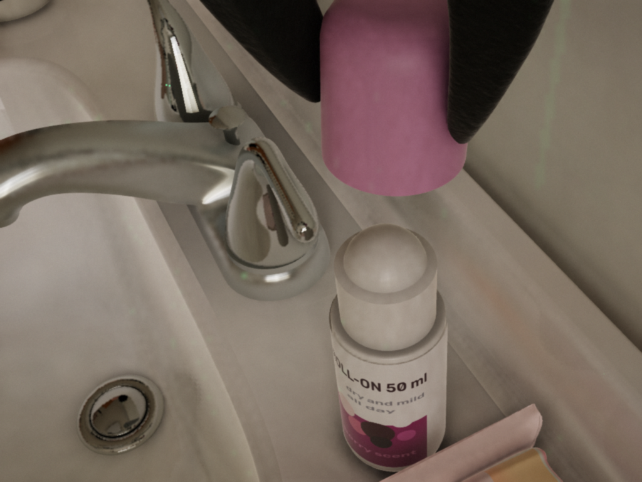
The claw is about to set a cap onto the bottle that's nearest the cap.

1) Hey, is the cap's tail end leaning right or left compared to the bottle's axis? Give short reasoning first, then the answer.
Bottom at (393, 150)
30 mm back along its center line: (398, 45)
If it were straight, that would be at (389, 51)
The difference has a component of 9.3 px right
At about 4.4 px/mm, that's 9.3 / 4.4 = 2.1 mm
Its tail end leans asin(2.1 / 30) = 4° that way, so its bottom points left
So: right
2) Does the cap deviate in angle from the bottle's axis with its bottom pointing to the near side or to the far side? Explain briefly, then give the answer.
If it were straight, the cap would be seen about 48° from end-on
It's seen about 53° from end-on
Its tail end leans 53 - 48 = 5° to the far side, so its bottom points to the near side
So: near side
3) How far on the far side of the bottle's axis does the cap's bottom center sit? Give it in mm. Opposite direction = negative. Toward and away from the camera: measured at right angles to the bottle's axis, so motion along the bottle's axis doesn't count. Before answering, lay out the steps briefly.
Bottom at (393, 150), bottle at (383, 237)
Gap along the axis ≈ 31.5 mm
Pushed straight on, it lands at (396, 233)
Its miss has a component of 3.0 px to the far side
Scale that way ≈ 2.6 px/mm
Offset = 3.0 / 2.6 = 1.2 mm
So: 1.2
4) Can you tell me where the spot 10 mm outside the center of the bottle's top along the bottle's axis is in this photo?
(382, 212)
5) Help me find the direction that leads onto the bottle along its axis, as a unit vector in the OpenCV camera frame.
[0.09, 0.67, 0.74]
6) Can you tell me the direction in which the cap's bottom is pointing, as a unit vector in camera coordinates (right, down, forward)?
[0.02, 0.73, 0.68]
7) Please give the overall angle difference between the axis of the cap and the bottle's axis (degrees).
6°
